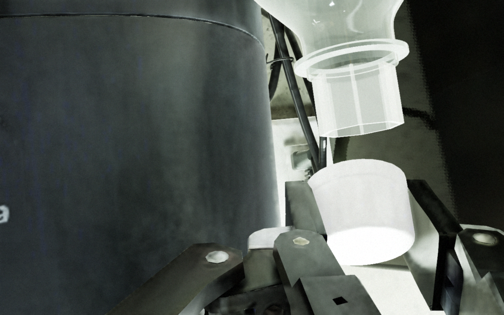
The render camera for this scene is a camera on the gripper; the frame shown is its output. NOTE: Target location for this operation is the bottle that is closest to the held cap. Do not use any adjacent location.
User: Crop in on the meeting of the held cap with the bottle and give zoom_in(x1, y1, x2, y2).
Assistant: zoom_in(230, 105, 440, 315)
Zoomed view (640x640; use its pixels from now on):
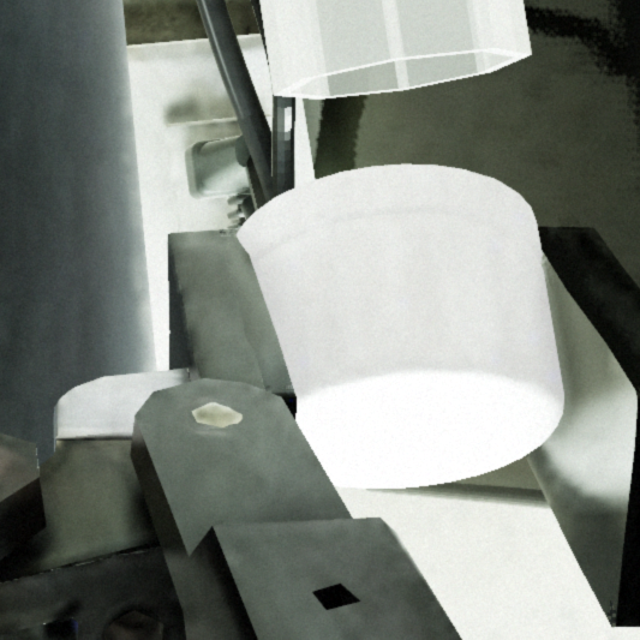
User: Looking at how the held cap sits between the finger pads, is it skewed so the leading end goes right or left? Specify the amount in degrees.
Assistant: 0 degrees
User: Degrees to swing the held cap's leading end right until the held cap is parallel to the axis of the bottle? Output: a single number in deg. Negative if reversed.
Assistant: -1
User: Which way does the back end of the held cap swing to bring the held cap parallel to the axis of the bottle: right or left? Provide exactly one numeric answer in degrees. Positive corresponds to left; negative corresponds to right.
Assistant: -1
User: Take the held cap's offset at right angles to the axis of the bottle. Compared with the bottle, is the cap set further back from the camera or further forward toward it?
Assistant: Further back
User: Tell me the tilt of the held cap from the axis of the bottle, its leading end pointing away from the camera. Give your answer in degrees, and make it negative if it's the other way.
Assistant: +28
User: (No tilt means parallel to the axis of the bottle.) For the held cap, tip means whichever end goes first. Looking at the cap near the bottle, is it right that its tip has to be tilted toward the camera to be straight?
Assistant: Yes
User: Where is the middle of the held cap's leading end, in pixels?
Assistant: (382, 244)
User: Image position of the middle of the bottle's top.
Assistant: (400, 75)
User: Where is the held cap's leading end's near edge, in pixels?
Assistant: (369, 165)
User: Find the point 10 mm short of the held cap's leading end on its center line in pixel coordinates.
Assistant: (394, 336)
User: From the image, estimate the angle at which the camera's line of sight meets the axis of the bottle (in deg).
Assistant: 83 degrees
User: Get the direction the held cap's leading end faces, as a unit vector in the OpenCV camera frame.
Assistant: [-0.02, -0.84, 0.54]
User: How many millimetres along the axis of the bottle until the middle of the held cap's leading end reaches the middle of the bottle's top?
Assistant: 15 mm
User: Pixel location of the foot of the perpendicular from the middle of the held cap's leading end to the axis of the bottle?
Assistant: (425, 235)
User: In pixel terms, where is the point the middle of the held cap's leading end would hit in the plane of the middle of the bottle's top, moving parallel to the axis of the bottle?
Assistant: (358, 89)
